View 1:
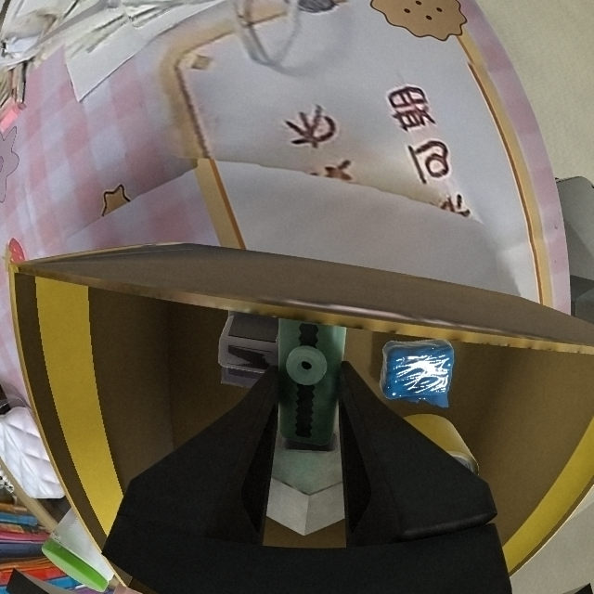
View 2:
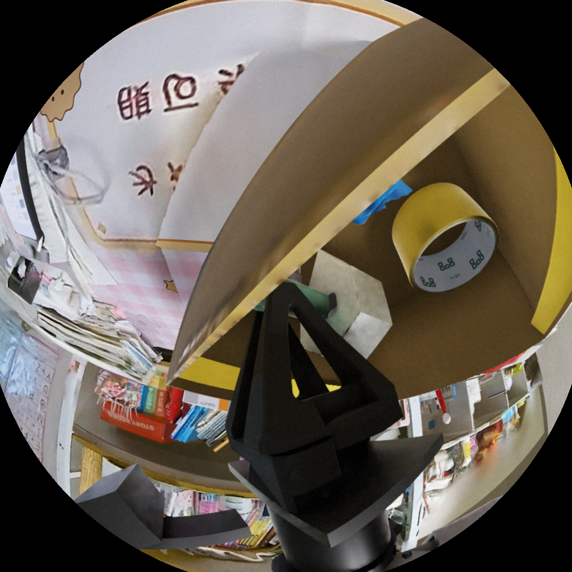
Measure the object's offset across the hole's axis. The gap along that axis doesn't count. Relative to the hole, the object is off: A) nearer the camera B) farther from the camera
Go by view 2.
B
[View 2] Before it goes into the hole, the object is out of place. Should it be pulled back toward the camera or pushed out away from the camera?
Pulled back
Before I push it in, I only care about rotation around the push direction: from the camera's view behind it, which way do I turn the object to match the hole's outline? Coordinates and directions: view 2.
Counterclockwise
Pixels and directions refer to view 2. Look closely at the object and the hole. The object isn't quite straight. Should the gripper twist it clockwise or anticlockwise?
anticlockwise
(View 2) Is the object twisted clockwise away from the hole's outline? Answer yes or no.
Yes
